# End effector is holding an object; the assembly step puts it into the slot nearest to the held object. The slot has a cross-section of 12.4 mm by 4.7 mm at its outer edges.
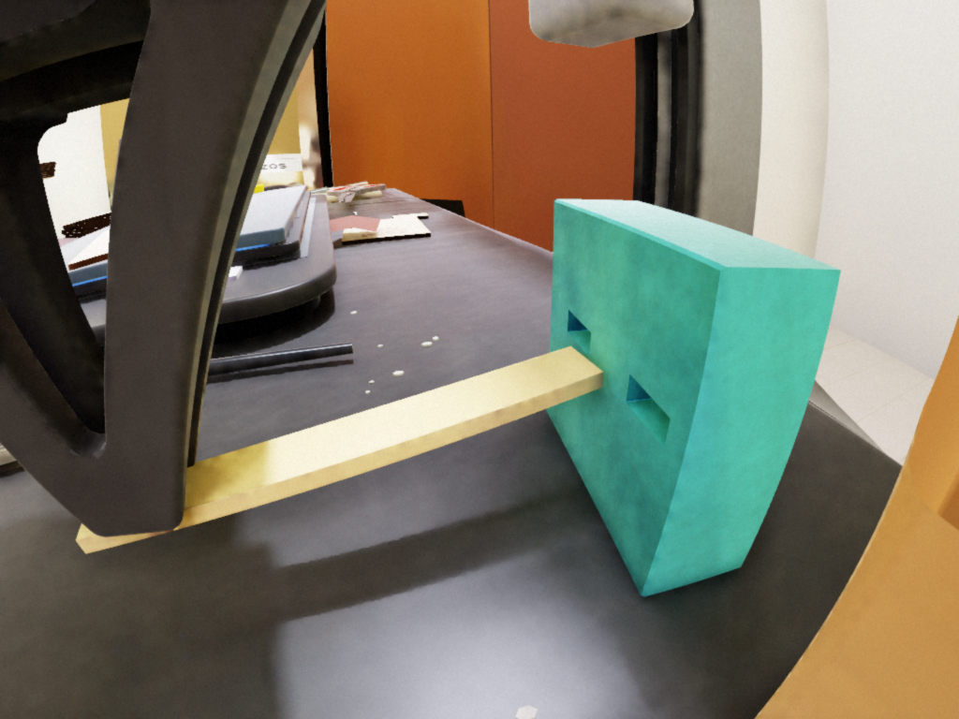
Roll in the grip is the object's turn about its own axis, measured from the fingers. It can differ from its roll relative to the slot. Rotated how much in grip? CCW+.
-5°
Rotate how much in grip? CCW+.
+5°
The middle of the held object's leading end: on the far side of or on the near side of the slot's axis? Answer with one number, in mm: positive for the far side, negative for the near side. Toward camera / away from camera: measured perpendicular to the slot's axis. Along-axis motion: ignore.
-6.1
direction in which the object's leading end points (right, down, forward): [0.91, -0.27, 0.32]
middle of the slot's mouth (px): (578, 332)
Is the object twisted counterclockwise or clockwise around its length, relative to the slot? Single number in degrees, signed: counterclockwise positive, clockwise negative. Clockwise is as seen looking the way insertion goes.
-2
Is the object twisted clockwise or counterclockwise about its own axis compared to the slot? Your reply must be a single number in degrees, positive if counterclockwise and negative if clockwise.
-2
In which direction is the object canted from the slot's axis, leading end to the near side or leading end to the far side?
far side
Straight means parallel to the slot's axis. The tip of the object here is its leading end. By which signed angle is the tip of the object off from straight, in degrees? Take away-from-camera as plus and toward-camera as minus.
+12°
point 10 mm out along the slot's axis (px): (526, 336)
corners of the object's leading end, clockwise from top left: (570, 345), (606, 370), (606, 386), (570, 360)
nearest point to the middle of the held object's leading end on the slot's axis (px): (573, 332)
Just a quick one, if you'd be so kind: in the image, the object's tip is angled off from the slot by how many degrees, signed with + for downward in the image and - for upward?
-11°
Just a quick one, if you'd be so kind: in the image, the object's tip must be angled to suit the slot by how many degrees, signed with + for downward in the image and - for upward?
+11°
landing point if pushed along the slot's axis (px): (592, 364)
